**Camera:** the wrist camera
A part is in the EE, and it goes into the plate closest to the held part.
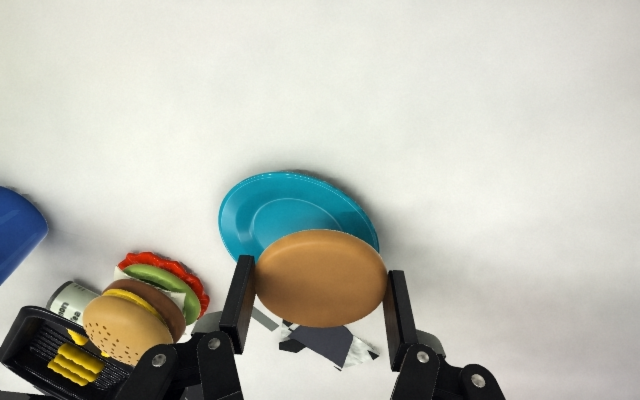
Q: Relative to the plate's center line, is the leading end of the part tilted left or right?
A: left
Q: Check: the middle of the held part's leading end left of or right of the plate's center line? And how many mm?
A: right, 19 mm
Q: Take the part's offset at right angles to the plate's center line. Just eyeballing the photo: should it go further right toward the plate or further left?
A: It should go further left.
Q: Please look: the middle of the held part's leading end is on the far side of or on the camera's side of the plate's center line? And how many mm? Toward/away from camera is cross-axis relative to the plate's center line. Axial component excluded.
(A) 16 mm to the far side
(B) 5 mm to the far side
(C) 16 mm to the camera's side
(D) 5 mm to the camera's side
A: C
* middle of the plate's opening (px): (294, 244)
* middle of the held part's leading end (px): (320, 274)
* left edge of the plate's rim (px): (224, 218)
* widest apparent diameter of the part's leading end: 127 px
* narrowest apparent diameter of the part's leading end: 86 px
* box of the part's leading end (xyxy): [257, 227, 383, 313]
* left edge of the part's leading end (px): (258, 262)
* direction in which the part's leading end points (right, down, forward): [0.02, -0.59, 0.81]
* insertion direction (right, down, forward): [0.23, -0.57, 0.79]
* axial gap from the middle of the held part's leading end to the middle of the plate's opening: 29 mm
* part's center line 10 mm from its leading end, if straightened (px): (316, 290)
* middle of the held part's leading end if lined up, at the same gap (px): (279, 280)
